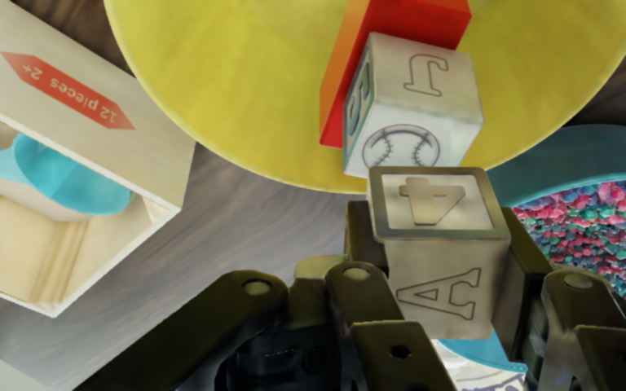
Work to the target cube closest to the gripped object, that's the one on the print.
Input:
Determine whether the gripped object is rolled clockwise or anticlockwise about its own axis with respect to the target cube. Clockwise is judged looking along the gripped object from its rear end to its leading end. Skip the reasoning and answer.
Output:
Anticlockwise
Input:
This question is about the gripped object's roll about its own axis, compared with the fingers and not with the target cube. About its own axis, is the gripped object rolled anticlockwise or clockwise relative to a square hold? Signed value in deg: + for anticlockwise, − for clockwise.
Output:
3
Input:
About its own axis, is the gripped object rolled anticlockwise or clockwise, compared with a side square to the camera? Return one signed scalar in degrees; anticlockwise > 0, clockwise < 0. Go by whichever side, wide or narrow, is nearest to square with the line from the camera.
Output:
-16
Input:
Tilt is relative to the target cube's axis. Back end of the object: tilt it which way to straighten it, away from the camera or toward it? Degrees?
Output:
Away from the camera, 16°
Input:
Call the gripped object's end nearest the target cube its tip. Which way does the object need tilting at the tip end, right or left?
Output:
Right
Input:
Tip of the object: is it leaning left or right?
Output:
Left.
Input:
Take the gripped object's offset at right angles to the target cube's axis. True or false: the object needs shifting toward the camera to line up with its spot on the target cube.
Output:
True
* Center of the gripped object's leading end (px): (420, 215)
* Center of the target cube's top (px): (410, 150)
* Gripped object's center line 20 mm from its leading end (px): (431, 262)
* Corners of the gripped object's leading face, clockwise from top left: (367, 165), (484, 165), (469, 261), (363, 260)
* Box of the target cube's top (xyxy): [341, 98, 486, 195]
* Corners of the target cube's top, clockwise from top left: (373, 98), (486, 122), (442, 195), (341, 176)
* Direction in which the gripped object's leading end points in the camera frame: [0.01, -0.53, 0.85]
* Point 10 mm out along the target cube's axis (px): (413, 177)
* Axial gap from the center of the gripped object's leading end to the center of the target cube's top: 17 mm
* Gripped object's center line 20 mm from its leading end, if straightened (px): (427, 278)
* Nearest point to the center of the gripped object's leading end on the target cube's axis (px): (415, 196)
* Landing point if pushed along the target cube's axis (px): (416, 169)
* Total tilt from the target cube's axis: 16°
